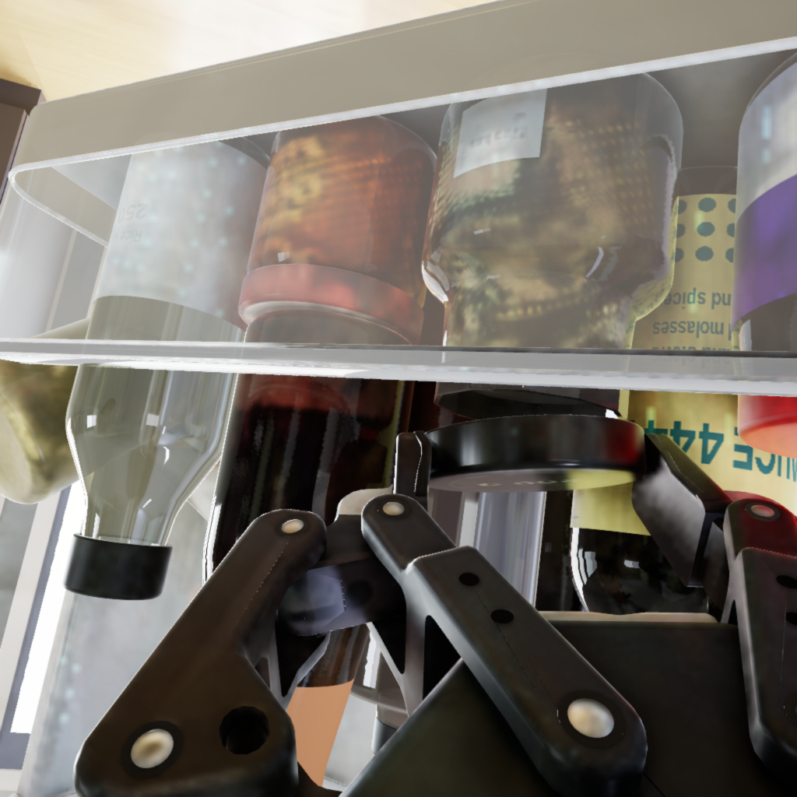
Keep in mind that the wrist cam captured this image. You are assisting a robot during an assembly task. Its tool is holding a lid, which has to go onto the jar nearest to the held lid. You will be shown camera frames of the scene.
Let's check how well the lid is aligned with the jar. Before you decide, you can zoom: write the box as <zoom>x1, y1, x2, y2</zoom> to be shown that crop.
<zoom>380, 270, 730, 620</zoom>
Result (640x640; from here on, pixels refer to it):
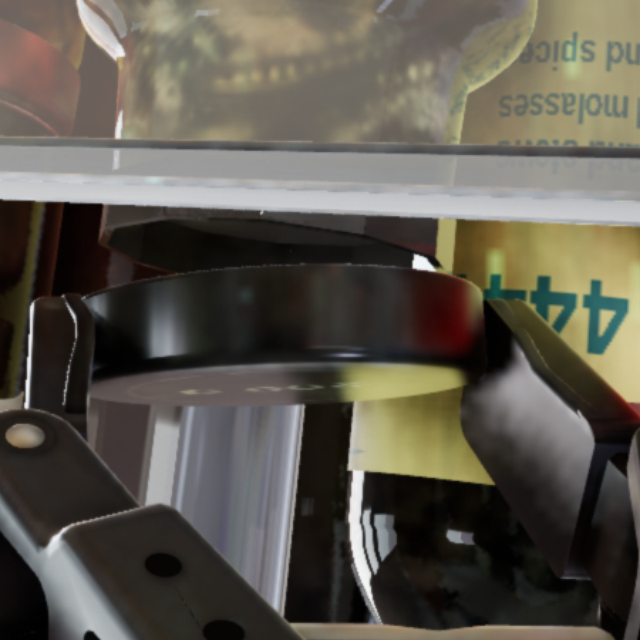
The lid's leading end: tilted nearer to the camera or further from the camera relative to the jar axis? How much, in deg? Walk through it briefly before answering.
Leading end at (267, 306)
10 mm back along its center line: (271, 374)
If it were straight, that would be at (259, 373)
The difference has a component of 0.1 px nearer to the camera
At about 0.71 px/mm, that's 0.1 / 0.71 = 0.1 mm
Its rear end leans asin(0.1 / 10) = 1° that way, so its leading end points further from the camera
=> 1° further
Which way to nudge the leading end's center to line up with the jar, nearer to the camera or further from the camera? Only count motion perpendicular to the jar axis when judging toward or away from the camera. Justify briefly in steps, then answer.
Leading end at (267, 306), jar at (267, 261)
Gap along the axis ≈ 7.4 mm
Pushed straight on, it lands at (273, 256)
Its miss has a component of 5.8 px nearer to the camera
Scale that way ≈ 1.33 px/mm
Offset = 5.8 / 1.33 = 4.4 mm
=> further
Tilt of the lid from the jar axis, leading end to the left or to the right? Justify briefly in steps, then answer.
Leading end at (267, 306)
10 mm back along its center line: (271, 374)
If it were straight, that would be at (259, 373)
The difference has a component of 12.3 px to the right
At about 7.07 px/mm, that's 12.3 / 7.07 = 1.7 mm
Its rear end leans asin(1.7 / 10) = 10° that way, so its leading end points to the left
=> left
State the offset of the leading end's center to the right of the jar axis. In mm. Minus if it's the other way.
0.7
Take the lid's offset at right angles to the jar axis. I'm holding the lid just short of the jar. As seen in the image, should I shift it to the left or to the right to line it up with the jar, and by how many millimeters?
To the left, 0.7 mm
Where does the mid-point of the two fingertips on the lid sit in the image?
(264, 351)
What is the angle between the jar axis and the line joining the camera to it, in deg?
79
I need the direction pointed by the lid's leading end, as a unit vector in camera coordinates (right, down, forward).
[-0.01, -0.97, 0.24]
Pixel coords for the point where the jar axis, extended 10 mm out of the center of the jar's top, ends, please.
(259, 326)
